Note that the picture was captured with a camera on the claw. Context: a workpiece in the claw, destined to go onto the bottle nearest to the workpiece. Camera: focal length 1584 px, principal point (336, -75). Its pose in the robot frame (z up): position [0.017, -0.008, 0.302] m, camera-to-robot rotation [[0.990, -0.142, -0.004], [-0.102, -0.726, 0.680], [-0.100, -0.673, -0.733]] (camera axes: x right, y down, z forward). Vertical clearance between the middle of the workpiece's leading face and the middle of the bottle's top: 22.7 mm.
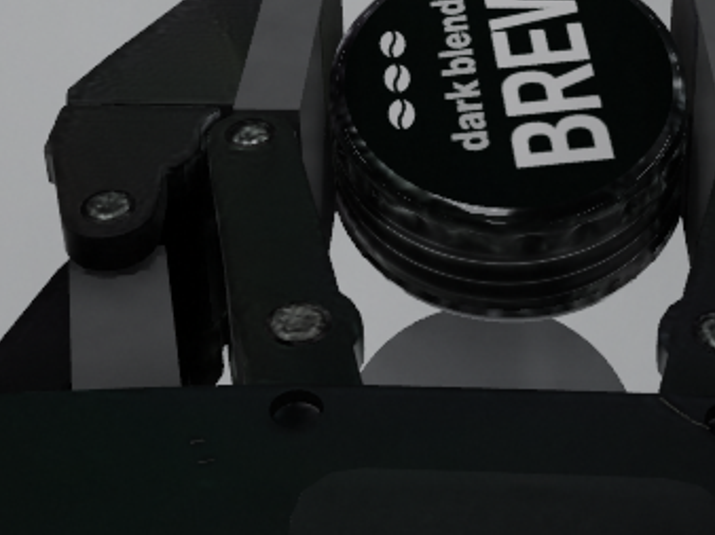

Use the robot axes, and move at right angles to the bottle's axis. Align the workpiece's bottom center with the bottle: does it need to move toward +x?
no
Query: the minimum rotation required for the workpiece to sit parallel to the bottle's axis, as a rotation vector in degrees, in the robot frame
[4, -2, 0]
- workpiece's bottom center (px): (506, 179)
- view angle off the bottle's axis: 25°
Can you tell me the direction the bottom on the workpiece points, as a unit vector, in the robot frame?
[-0.03, -0.06, -1.00]
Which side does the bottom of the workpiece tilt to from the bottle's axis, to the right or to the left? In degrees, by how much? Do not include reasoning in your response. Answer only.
left, 1°
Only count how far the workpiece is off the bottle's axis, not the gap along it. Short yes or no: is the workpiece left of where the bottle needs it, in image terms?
No
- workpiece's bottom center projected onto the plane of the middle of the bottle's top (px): (510, 283)
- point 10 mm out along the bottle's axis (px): (485, 397)
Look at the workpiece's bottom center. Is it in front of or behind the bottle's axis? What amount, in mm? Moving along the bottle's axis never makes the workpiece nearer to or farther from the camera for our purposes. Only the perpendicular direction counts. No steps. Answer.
behind, 19.5 mm
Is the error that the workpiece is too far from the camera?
Yes
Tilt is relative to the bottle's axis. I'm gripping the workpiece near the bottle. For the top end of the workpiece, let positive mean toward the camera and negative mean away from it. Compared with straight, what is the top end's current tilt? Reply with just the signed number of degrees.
-4
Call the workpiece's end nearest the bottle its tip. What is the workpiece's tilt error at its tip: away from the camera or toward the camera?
The tip is off by 4° toward the camera.
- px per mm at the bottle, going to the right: 8.9
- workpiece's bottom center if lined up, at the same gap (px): (481, 341)
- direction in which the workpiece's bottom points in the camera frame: [0.08, 0.72, 0.69]
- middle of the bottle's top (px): (488, 437)
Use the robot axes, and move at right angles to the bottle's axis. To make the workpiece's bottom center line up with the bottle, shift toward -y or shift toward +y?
-y
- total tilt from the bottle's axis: 4°
